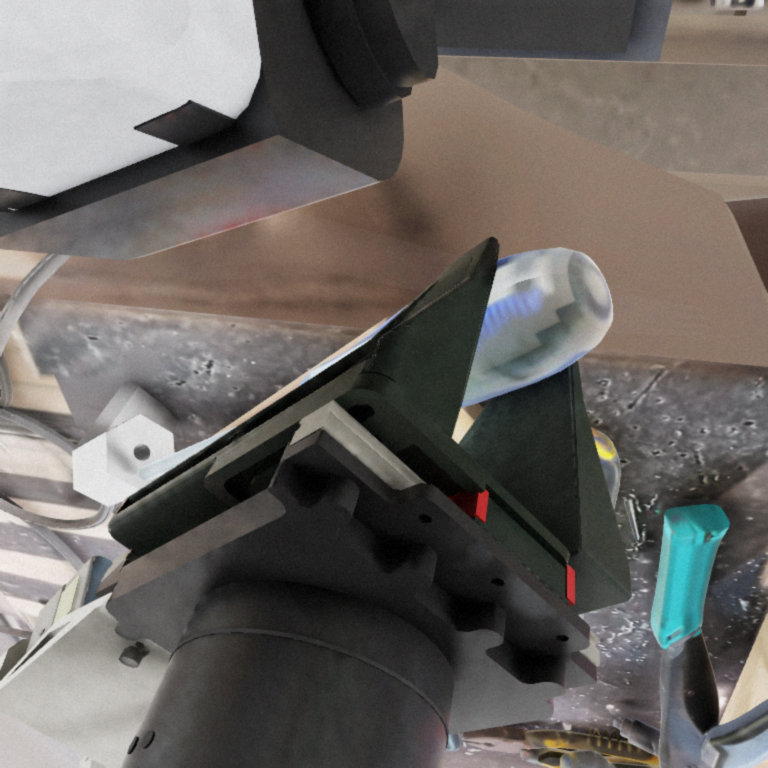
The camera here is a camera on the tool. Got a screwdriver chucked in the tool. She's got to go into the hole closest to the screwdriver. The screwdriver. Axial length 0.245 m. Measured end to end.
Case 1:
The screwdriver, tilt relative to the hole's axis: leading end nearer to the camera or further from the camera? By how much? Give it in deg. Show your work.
If it were straight, the screwdriver would be seen about 26° from end-on
It's seen about 27° from end-on
Its tail end leans 27 - 26 = 1° further from the camera, so its leading end points nearer to the camera
So: 1 deg nearer
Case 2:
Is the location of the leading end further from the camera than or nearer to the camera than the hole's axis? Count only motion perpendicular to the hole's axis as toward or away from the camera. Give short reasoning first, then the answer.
Leading end at [144, 474], hole at [142, 452]
Gap along the axis ≈ 6.2 mm
Pushed straight in, it lands at [139, 476]
Its miss has a component of 13.0 px nearer to the camera
Scale that way ≈ 1.92 px/mm
Offset = 13.0 / 1.92 = 6.8 mm
So: nearer
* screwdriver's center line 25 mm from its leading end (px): [168, 463]
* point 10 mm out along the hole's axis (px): [150, 448]
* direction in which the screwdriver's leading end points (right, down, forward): [-0.68, 0.28, 0.67]
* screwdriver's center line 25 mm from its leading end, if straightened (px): [167, 463]
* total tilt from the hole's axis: 0 deg
